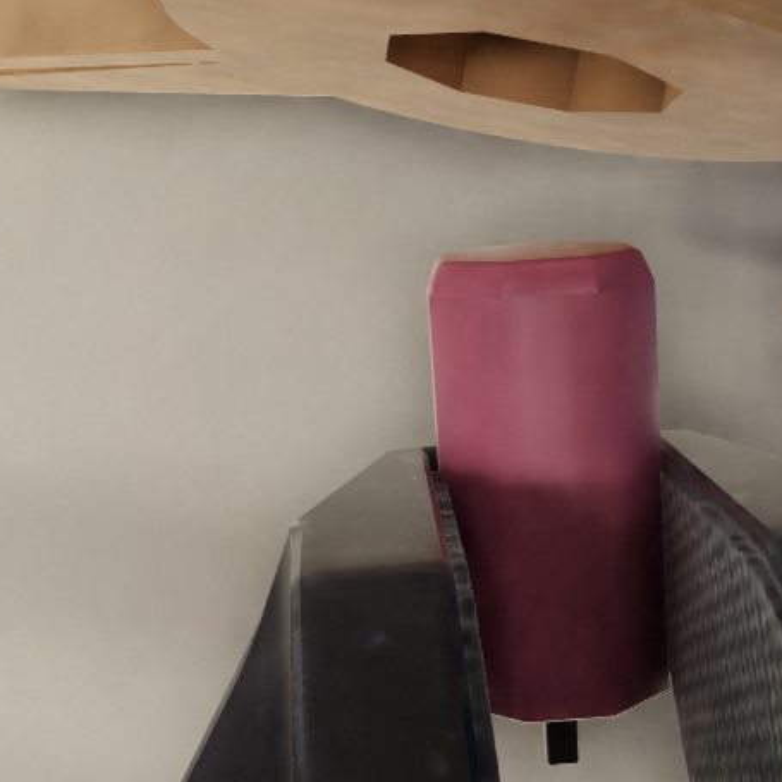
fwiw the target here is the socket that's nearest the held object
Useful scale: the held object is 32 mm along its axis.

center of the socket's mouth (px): (529, 75)
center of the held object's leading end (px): (535, 250)
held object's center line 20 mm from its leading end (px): (552, 577)
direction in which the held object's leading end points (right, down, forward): [-0.07, -0.97, -0.21]
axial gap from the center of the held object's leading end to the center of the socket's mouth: 9 mm
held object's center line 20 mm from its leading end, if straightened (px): (476, 583)
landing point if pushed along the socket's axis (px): (561, 106)
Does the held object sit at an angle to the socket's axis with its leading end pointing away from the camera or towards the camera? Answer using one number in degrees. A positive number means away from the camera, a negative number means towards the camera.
-11
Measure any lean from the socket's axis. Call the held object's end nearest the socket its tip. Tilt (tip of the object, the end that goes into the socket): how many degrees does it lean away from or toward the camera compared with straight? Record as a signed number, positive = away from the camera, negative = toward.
-11°
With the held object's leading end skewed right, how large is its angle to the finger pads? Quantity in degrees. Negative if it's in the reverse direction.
0
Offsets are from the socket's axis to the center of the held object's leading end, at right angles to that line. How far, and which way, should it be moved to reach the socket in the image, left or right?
2 mm left
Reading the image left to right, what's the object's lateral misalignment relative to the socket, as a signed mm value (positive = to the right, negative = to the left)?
+2 mm
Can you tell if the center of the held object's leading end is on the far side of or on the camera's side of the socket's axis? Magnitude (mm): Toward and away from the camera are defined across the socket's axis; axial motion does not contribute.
7 mm to the far side
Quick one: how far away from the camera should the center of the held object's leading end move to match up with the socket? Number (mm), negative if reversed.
-7
